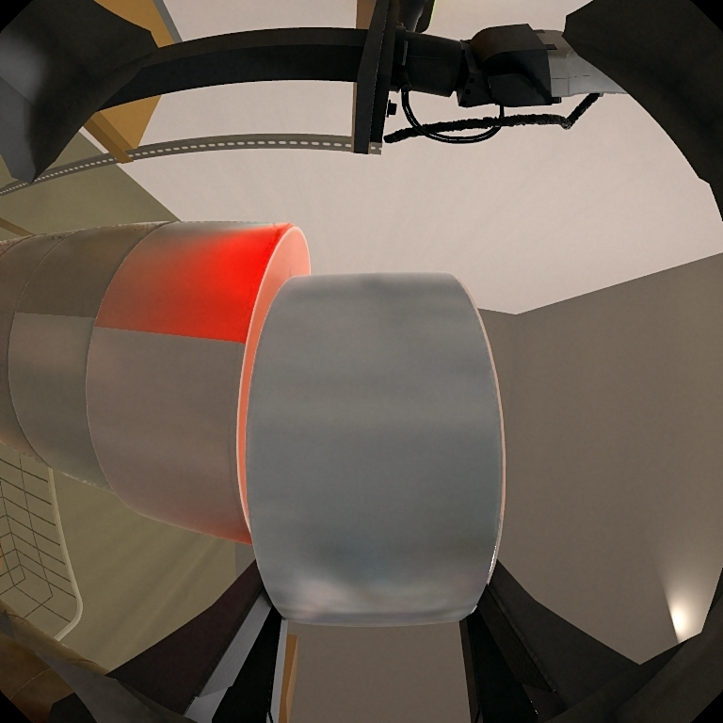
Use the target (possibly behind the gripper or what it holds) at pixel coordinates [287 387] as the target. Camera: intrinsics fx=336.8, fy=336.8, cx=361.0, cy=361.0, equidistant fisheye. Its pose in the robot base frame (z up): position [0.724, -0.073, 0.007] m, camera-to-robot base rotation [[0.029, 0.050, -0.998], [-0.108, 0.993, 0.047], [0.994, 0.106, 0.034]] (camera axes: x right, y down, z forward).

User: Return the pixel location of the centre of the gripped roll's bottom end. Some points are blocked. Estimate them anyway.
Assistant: [306, 449]

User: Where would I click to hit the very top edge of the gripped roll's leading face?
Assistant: [308, 290]

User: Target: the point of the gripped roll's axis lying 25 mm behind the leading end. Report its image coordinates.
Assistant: [372, 449]

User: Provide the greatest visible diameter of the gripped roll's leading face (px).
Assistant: 346

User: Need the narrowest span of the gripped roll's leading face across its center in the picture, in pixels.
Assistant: 88

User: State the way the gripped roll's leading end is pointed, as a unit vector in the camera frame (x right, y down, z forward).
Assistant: [-1.00, 0.02, 0.04]

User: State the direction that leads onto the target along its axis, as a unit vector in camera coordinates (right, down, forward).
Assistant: [-0.99, -0.11, -0.03]

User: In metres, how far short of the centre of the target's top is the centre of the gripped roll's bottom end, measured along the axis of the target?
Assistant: 0.012 m

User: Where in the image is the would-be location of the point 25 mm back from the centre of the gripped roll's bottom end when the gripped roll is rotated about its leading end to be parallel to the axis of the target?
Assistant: [371, 456]

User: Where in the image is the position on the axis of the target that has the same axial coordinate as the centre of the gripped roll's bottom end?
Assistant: [315, 390]

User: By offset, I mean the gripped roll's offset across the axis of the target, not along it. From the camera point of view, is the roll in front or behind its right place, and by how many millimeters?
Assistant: In front, 9 mm

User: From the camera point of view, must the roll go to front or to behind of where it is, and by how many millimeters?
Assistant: To behind, 9 mm

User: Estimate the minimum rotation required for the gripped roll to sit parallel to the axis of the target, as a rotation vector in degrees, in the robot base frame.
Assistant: [-8, -4, 0]

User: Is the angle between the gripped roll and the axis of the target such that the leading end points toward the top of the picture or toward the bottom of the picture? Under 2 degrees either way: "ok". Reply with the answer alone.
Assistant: Down

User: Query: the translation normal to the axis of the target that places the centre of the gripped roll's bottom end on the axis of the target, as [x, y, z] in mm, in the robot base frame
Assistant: [-14.1, -21.0, 0.0]

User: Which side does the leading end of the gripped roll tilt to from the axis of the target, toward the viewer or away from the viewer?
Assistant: Away

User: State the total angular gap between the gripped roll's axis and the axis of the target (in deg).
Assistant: 8.5
